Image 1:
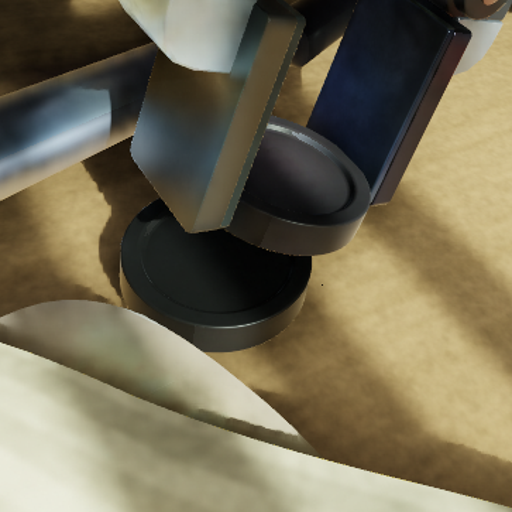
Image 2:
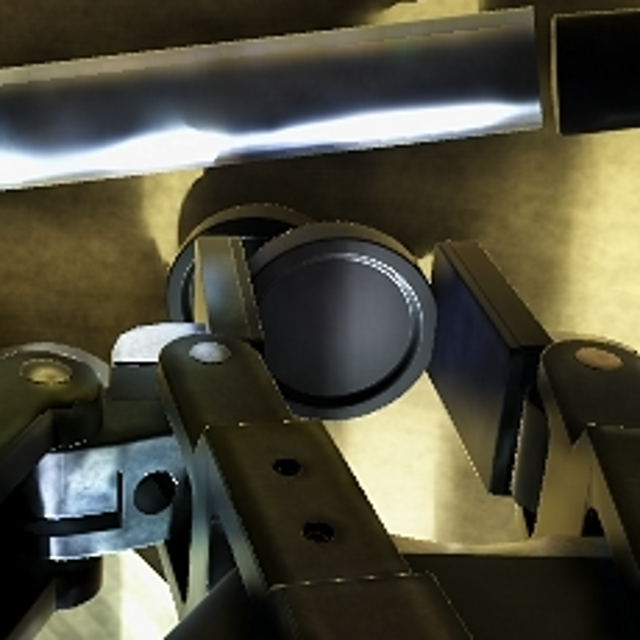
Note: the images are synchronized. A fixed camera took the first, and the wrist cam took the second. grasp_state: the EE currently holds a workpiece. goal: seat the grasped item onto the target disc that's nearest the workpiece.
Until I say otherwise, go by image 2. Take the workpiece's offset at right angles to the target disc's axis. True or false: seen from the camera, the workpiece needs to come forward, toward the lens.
False
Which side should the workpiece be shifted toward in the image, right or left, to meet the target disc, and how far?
Left, 11 mm
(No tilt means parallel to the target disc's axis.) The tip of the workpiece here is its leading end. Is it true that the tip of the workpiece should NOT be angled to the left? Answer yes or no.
yes
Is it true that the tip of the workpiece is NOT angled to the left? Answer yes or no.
no
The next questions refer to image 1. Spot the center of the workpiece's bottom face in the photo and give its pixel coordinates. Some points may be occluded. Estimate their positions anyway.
(272, 193)
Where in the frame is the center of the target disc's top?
(218, 249)
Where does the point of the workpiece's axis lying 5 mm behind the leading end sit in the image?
(282, 170)
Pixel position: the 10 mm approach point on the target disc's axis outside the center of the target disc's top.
(224, 206)
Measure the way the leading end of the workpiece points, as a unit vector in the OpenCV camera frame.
[-0.37, 0.81, 0.46]
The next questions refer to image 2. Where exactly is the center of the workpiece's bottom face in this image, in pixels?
(327, 313)
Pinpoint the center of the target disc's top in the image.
(258, 306)
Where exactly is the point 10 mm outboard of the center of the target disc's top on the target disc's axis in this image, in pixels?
(249, 334)
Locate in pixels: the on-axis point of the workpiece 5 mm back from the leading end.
(332, 328)
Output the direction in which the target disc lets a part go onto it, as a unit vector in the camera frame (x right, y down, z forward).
[0.26, -0.37, 0.89]
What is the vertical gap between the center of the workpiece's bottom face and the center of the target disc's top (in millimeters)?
6 mm
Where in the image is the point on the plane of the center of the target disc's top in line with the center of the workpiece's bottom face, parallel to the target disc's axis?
(330, 298)
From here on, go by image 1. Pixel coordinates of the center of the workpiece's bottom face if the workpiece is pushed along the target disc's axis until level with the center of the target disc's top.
(267, 217)
